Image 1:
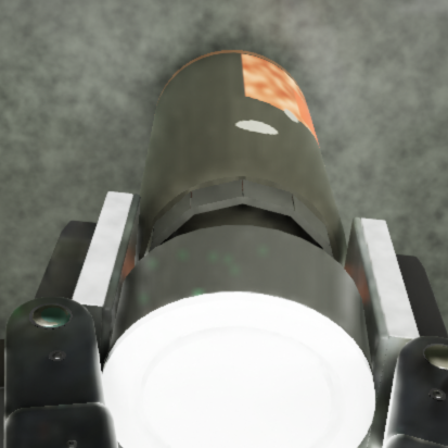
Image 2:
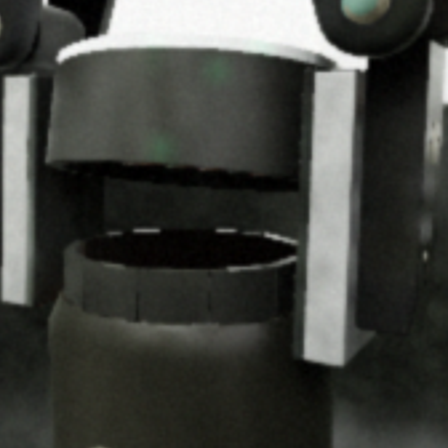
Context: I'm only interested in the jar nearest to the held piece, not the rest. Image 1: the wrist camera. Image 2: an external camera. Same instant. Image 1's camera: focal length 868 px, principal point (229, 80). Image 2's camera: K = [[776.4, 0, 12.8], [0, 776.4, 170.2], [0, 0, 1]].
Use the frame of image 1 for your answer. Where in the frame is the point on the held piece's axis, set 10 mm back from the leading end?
(237, 370)
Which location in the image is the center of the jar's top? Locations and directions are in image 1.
(239, 288)
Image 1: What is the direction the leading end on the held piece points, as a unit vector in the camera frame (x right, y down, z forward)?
[0.03, -0.48, 0.87]
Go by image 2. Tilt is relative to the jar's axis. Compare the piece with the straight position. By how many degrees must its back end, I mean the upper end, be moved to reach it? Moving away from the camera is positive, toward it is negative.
-9°
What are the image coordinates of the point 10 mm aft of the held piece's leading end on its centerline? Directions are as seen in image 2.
(190, 111)
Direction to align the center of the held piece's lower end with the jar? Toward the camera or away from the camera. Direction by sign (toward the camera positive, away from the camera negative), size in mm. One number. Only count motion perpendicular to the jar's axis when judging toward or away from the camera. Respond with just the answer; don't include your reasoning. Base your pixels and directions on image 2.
0.1
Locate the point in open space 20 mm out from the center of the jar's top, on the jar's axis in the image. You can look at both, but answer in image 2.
(181, 112)
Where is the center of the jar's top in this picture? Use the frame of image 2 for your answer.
(183, 247)
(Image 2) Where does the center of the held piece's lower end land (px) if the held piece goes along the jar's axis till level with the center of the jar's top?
(186, 247)
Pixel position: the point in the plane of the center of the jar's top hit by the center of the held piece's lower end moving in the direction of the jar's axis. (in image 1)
(237, 289)
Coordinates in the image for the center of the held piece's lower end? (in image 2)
(185, 178)
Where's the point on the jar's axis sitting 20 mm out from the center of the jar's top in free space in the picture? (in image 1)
(243, 358)
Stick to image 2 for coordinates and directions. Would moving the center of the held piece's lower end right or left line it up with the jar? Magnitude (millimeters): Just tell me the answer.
Left, 0.4 mm
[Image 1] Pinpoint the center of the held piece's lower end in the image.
(239, 323)
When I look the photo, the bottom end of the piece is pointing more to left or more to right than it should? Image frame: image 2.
left
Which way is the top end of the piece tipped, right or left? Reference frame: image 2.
It's tipped right.
